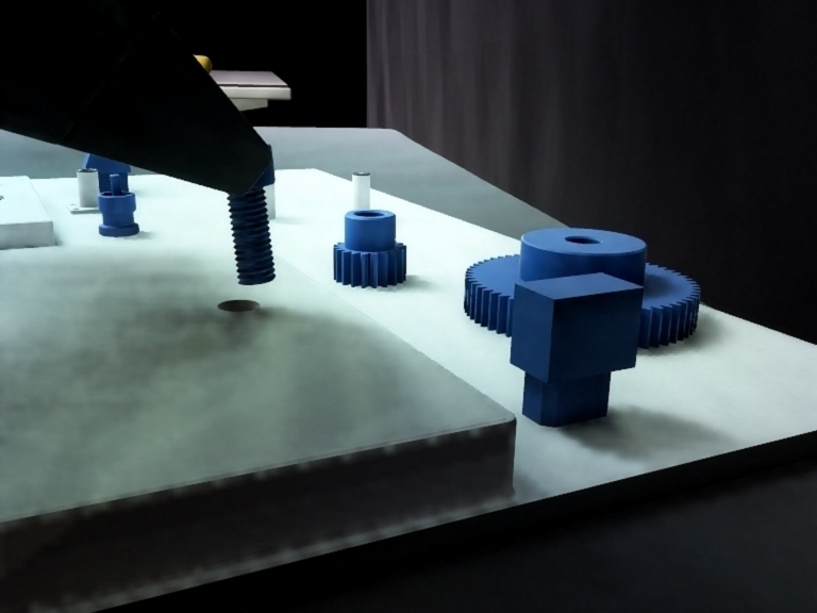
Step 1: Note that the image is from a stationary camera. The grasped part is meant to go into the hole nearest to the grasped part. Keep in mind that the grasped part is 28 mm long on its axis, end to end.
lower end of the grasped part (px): (257, 280)
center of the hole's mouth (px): (239, 305)
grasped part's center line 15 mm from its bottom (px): (248, 211)
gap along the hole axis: 6.1 mm
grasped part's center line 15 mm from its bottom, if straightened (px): (255, 210)
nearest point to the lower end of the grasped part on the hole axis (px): (238, 277)
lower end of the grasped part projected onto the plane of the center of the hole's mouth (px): (257, 307)
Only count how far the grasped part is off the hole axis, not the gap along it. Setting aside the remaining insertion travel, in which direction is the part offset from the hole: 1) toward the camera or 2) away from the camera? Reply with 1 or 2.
1
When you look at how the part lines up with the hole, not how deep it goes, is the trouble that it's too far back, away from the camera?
No
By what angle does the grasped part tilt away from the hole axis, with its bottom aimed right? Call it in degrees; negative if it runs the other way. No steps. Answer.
6
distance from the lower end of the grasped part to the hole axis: 4.6 mm
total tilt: 6°
